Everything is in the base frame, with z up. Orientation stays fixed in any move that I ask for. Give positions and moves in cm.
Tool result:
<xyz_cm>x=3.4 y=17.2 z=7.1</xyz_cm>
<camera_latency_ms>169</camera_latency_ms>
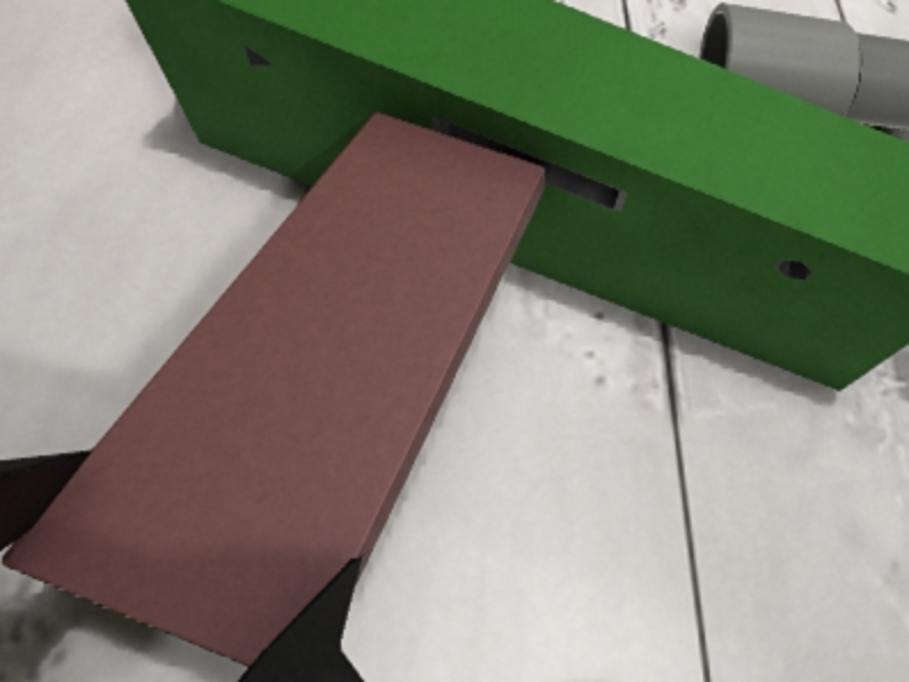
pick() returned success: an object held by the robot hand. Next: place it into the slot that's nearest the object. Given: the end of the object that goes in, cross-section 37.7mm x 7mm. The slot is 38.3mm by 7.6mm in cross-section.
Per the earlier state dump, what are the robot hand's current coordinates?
x=3.4 y=17.2 z=7.1
